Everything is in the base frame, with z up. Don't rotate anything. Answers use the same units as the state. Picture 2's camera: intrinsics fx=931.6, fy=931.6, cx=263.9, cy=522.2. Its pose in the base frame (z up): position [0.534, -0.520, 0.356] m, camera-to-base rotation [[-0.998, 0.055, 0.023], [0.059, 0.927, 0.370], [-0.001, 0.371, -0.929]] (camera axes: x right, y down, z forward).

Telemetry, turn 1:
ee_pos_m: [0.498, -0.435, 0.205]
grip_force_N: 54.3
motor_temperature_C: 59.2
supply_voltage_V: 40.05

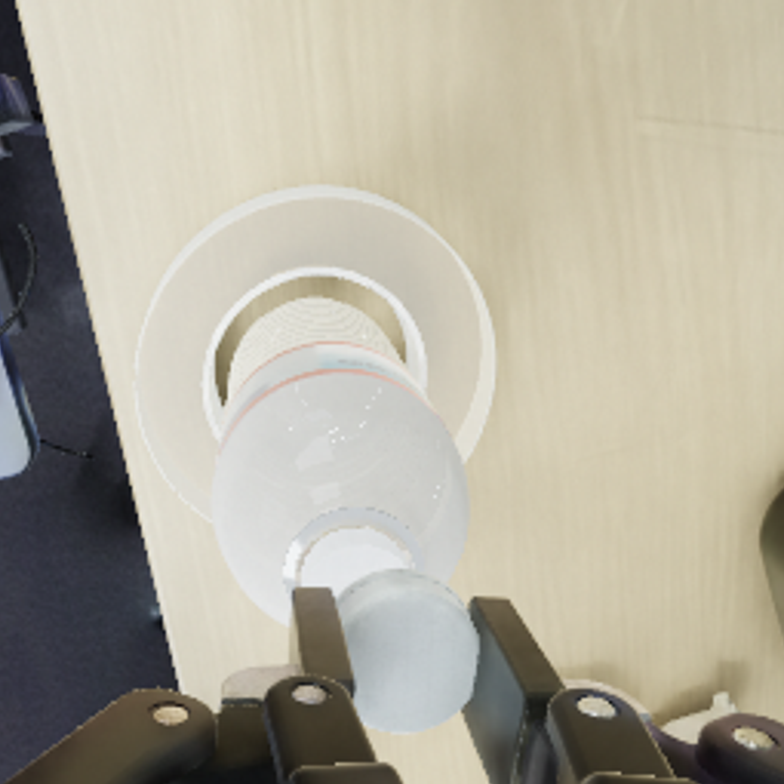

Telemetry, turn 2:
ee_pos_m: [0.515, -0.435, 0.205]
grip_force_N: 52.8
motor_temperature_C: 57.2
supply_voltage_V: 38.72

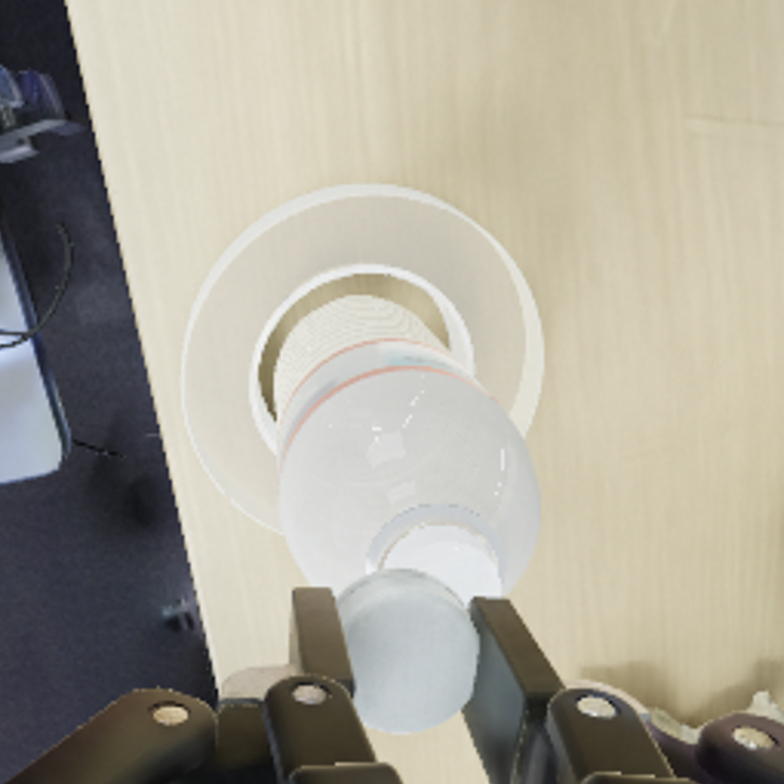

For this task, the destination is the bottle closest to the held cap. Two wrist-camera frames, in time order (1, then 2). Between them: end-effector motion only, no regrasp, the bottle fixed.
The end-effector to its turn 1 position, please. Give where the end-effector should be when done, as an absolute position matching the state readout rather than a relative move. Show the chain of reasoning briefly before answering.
Now at [0.515, -0.435, 0.205]
Move by [-0.017, 0.000, 0.000]
x: 0.515 - 0.017 = 0.498
y: -0.435 + 0.000 = -0.435
z: 0.205 + 0.000 = 0.205
So: [0.498, -0.435, 0.205]
